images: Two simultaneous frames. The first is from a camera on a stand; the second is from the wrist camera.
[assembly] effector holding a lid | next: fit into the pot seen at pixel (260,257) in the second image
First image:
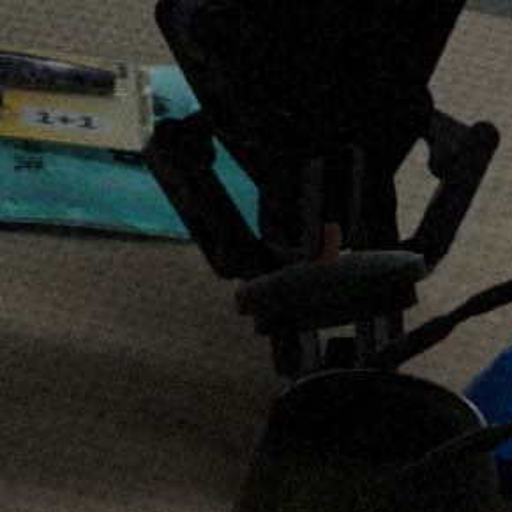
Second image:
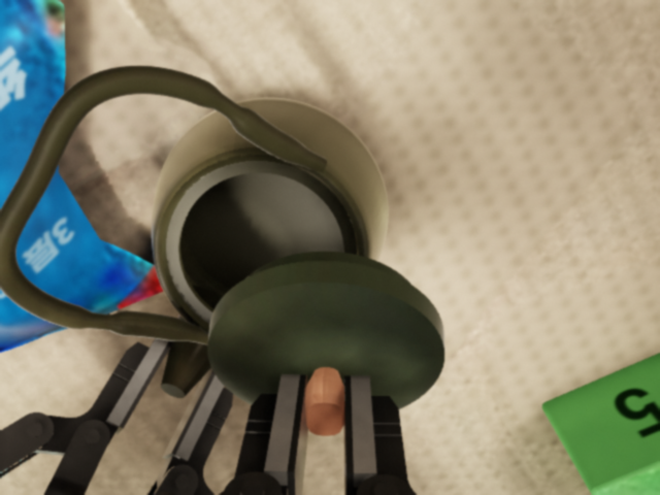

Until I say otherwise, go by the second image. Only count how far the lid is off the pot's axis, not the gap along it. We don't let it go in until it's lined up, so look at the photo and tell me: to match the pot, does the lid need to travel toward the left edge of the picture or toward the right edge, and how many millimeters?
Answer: Toward the left edge, 24 mm

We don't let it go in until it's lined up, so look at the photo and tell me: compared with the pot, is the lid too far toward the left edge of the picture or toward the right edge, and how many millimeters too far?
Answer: Toward the right edge, 24 mm

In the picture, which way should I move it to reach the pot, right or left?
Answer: left

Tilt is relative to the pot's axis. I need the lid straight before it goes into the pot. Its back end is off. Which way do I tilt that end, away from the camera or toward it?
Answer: Toward the camera.
